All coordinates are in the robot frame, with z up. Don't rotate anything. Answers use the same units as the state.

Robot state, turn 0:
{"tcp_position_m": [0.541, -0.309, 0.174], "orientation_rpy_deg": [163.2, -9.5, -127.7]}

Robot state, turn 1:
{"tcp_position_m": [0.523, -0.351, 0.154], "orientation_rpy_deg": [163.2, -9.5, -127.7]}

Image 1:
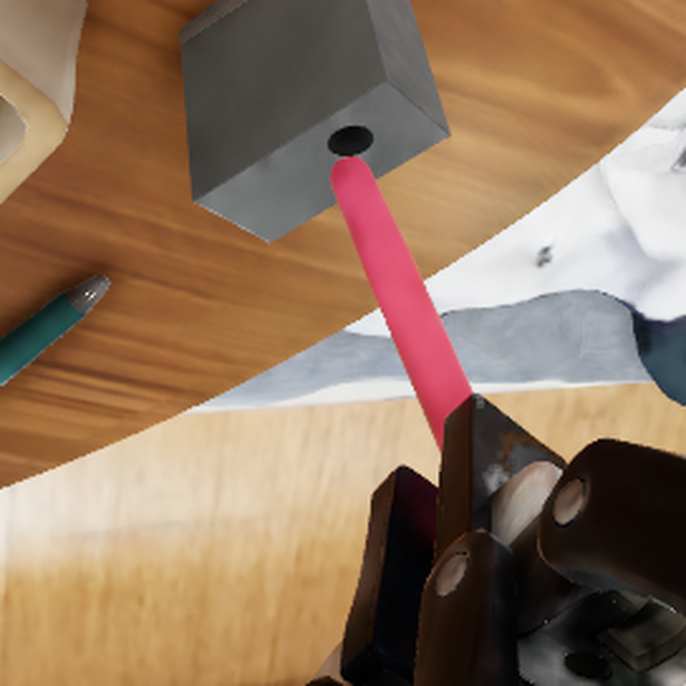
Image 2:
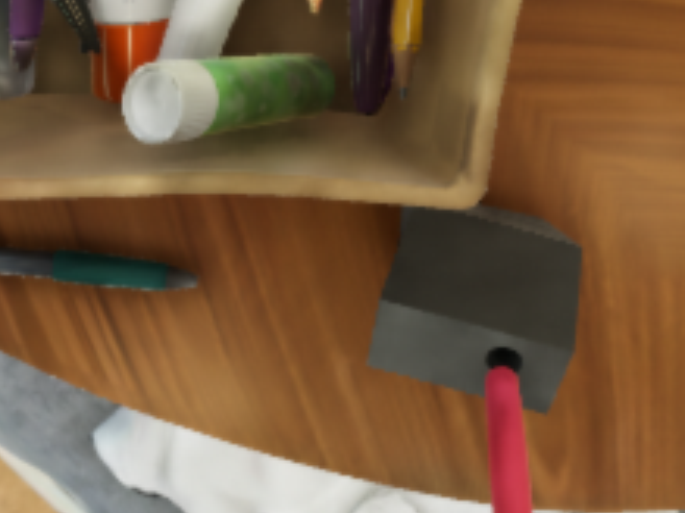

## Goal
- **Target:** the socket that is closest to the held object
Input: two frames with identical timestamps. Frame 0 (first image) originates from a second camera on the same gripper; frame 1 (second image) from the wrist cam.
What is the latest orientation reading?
[163.2, -9.5, -127.7]

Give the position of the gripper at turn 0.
[0.541, -0.309, 0.174]

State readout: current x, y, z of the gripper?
[0.523, -0.351, 0.154]
